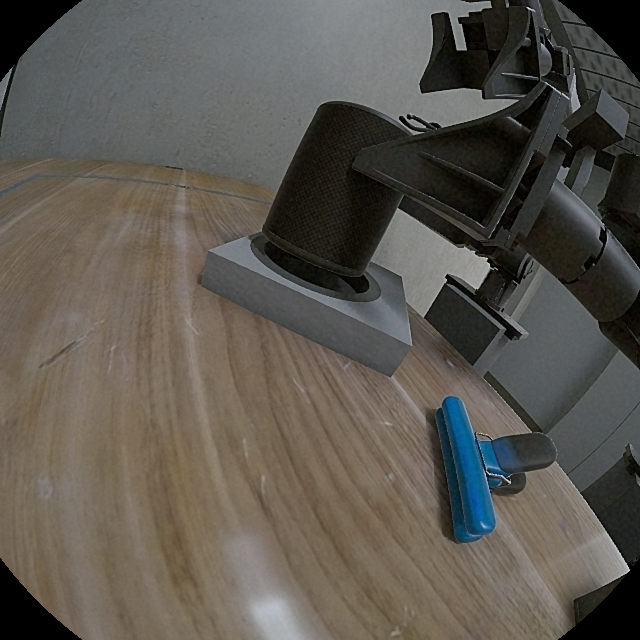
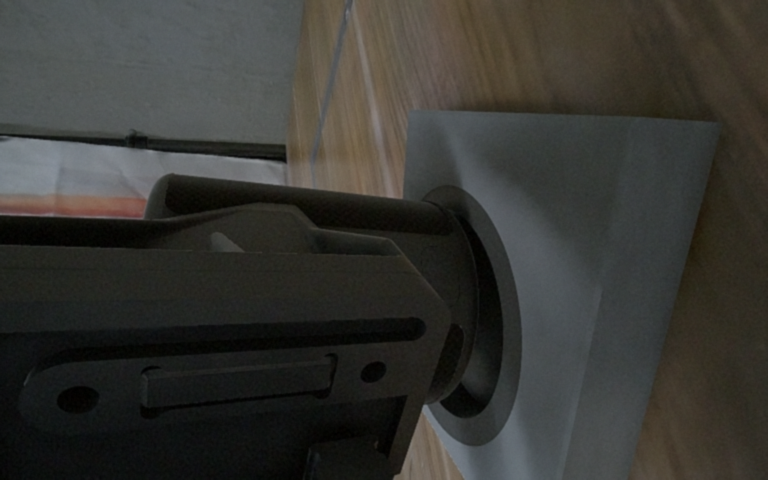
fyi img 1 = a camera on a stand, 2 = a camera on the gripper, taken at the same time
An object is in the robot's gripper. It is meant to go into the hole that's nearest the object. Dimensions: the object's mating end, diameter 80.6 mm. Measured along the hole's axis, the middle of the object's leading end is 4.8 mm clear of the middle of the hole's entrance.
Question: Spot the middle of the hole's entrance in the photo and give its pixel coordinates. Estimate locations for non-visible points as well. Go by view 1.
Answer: (318, 263)
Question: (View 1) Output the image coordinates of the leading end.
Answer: (312, 252)
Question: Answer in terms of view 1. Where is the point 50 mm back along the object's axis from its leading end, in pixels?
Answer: (341, 190)
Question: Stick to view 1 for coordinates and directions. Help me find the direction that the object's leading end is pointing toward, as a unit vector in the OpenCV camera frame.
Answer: [-0.41, 0.83, 0.38]
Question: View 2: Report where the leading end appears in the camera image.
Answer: (427, 299)
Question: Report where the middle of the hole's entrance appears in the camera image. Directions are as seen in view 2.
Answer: (444, 310)
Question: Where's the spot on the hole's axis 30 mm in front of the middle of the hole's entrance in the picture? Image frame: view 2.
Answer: (373, 317)
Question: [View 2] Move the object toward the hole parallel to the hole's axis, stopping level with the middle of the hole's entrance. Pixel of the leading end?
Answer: (437, 298)
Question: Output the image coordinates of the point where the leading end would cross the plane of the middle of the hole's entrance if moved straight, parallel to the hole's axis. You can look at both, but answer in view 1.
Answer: (310, 258)
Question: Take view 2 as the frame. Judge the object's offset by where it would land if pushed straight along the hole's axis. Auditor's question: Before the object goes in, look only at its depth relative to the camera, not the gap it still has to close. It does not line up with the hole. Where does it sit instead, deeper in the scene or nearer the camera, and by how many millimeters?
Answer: Deeper in the scene, 5.5 mm
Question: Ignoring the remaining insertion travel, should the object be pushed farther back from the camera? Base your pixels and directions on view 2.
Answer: No.
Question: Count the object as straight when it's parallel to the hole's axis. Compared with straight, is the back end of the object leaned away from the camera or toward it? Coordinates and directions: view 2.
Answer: Toward the camera
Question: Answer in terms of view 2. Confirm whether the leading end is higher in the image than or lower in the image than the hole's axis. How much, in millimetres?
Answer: Higher, 5.0 mm
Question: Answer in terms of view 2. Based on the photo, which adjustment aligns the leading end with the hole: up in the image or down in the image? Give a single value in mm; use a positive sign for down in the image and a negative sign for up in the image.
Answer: 5.0
